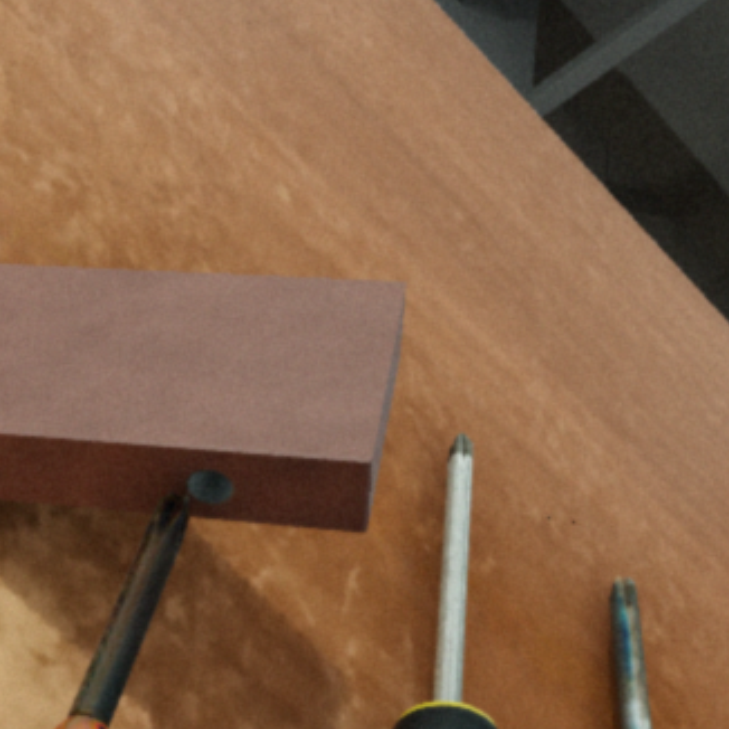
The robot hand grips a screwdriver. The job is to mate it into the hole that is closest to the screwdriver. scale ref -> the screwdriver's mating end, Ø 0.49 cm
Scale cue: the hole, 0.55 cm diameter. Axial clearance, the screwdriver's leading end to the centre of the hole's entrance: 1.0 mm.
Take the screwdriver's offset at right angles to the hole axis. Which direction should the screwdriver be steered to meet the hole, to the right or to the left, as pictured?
It should be steered to the right.
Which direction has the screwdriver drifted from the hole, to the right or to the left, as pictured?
It has drifted to the left.
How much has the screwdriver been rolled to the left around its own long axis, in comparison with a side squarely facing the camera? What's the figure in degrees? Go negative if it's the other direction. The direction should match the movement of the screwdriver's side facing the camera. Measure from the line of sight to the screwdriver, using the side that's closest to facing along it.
19
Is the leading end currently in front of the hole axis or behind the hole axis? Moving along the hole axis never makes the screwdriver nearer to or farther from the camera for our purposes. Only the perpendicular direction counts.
Behind
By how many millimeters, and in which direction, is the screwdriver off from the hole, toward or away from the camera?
2.4 mm away from the camera
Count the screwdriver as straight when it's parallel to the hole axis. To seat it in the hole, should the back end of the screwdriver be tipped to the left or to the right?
right
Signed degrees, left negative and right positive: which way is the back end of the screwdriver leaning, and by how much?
-5°
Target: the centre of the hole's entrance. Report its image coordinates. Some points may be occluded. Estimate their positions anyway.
(210, 487)
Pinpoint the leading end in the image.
(179, 499)
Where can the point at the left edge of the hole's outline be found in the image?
(188, 481)
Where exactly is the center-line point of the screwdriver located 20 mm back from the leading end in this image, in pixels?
(130, 615)
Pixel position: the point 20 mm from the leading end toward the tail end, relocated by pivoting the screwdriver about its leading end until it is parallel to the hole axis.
(144, 619)
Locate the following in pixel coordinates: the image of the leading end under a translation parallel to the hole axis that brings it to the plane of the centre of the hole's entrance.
(181, 493)
